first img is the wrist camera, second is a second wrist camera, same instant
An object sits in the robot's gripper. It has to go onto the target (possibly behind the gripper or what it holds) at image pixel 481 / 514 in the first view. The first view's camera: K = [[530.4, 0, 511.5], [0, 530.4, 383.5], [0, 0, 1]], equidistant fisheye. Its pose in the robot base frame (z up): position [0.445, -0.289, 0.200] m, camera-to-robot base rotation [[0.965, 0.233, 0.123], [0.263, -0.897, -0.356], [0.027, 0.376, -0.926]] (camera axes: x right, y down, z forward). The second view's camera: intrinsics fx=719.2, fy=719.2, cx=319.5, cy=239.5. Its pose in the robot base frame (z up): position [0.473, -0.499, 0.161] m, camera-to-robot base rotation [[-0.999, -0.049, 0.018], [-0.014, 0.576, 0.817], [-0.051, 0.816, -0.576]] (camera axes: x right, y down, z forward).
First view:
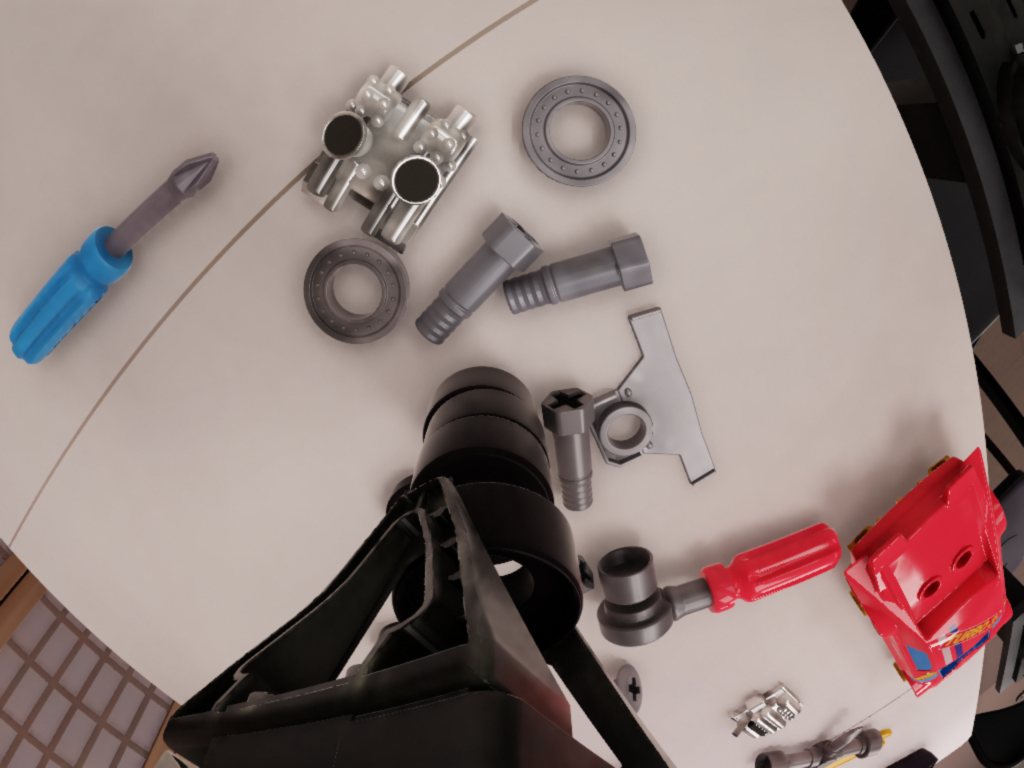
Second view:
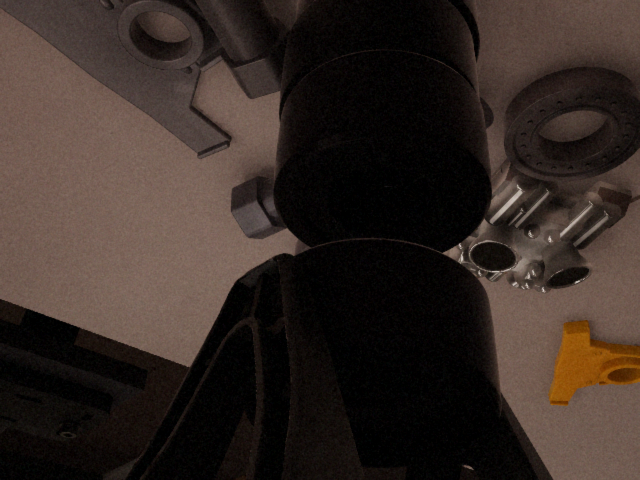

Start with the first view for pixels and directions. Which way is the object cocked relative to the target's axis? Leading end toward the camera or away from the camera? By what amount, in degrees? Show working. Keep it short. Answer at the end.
If it were straight, the object would be seen about 39° from end-on
It's seen about 44° from end-on
Its back end leans 44 - 39 = 5° away from the camera, so its leading end points toward the camera
So: toward, 5°

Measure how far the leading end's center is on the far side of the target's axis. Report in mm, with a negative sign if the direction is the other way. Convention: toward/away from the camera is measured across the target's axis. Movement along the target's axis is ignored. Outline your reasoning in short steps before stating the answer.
The first view: leading end at (488, 544), target at (481, 514)
The second view: leading end at (371, 307), target at (381, 209)
Let g be the gap along the axis, d the offset away from the first view's camera, and s the offset to the right in the first view
s ≈ 2.4 mm
In the first view it looks 8.1 mm out along the axis: 0.59 g + 0.81 d - 0.01 s = 8.1
In the second view it looks 19.1 mm out along the axis: 0.79 g - 0.61 d + 0.08 s = 19.1
Solving: g = 20.3 mm, d = -4.7 mm
So: -4.7

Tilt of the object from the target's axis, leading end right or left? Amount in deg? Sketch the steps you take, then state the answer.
Leading end at (488, 544)
10 mm back along its center line: (488, 572)
If it were straight, that would be at (488, 569)
The difference has a component of 0.3 px left
At about 4.01 px/mm, that's 0.3 / 4.01 = 0.1 mm
Its back end leans asin(0.1 / 10) = 1° that way, so its leading end points right
So: right, 1°

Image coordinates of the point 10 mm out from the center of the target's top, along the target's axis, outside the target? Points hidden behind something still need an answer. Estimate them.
(480, 534)

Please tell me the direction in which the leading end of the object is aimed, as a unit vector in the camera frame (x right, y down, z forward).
[-0.02, -0.45, 0.89]

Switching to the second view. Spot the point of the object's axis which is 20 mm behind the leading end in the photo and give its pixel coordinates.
(370, 400)

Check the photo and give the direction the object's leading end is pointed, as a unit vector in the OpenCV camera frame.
[0.06, -0.76, 0.64]

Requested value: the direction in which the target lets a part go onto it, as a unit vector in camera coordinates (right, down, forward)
[0.05, -0.82, 0.58]

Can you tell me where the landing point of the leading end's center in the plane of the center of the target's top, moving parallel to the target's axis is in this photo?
(372, 223)

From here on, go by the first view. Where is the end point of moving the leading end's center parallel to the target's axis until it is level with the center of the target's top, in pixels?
(489, 501)
